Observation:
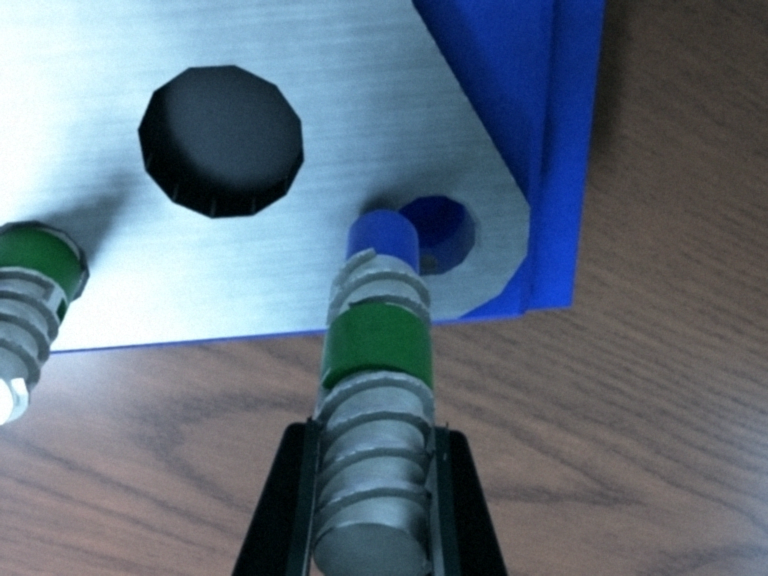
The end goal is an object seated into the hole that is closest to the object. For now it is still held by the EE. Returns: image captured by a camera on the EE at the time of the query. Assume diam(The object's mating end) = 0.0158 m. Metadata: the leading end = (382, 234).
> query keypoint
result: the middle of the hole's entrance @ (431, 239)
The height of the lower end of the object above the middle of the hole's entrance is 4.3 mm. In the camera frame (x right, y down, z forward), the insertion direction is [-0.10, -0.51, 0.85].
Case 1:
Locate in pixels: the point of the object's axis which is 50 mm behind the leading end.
(376, 385)

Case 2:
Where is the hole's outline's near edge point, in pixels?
(420, 196)

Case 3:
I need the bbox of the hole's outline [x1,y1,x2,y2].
[385, 195, 478, 280]

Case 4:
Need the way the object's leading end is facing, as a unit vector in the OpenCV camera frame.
[0.02, -0.58, 0.81]

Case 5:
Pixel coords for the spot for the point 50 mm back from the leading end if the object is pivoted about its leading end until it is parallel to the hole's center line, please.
(412, 366)

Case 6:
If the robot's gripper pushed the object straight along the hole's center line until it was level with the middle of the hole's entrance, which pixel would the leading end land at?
(380, 225)

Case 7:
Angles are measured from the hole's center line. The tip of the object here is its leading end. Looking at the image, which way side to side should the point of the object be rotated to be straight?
Left

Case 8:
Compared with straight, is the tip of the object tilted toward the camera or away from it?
The tip is tilted 3° toward the camera.

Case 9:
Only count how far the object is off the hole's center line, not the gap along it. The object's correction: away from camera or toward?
Away from the camera.

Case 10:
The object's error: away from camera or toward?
Toward the camera.
